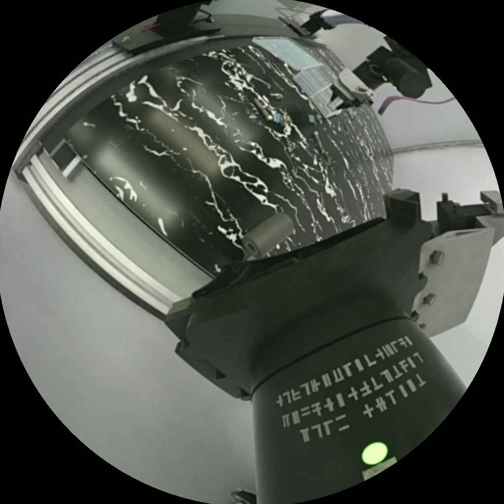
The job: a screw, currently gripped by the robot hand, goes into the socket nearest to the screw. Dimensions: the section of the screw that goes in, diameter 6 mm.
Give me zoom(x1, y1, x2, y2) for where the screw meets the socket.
zoom(220, 200, 320, 300)
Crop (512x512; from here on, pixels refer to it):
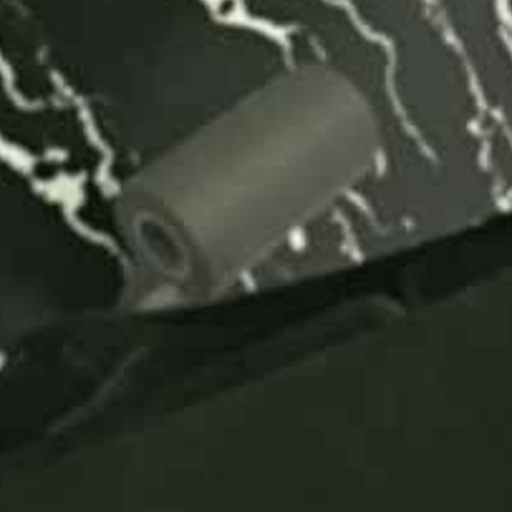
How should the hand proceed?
Shift the screw 0.0085 m up in the image and 0.0021 m away from the camera. Then guide it straight in.
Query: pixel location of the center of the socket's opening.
(161, 245)
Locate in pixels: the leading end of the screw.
(176, 295)
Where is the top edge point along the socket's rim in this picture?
(140, 219)
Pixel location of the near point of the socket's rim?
(172, 236)
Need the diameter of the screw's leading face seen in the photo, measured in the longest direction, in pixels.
35 px
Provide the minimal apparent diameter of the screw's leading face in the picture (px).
13 px
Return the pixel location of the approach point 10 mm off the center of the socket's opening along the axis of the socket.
(118, 277)
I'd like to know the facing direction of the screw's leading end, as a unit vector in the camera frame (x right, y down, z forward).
[0.72, -0.57, 0.40]
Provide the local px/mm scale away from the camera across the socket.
2.3
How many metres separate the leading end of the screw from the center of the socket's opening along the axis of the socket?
0.0045 m
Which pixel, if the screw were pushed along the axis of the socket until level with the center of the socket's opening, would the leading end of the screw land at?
(195, 280)
